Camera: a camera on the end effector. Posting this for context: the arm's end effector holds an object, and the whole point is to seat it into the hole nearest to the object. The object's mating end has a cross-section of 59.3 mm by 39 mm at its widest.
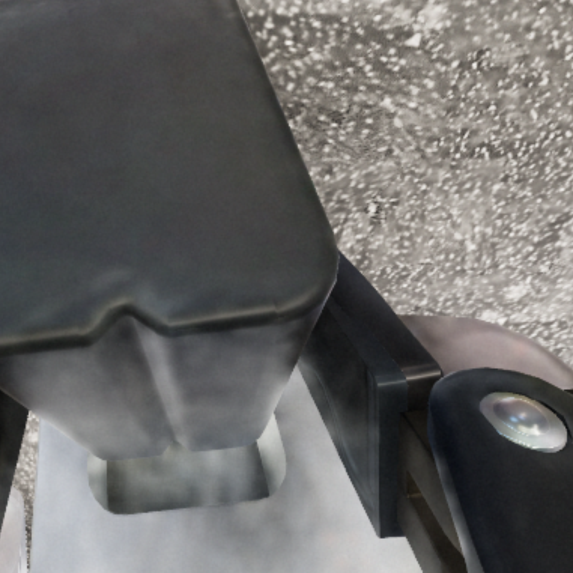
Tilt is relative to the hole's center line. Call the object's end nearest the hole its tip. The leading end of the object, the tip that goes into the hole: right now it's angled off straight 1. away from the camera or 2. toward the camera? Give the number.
1

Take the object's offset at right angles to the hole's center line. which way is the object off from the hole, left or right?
left

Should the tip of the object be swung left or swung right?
It should be swung left.

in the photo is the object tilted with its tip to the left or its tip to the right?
right

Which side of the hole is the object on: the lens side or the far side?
the far side

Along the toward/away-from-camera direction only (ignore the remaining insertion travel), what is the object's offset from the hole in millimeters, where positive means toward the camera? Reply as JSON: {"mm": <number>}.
{"mm": -7.2}

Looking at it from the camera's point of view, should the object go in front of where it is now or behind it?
front
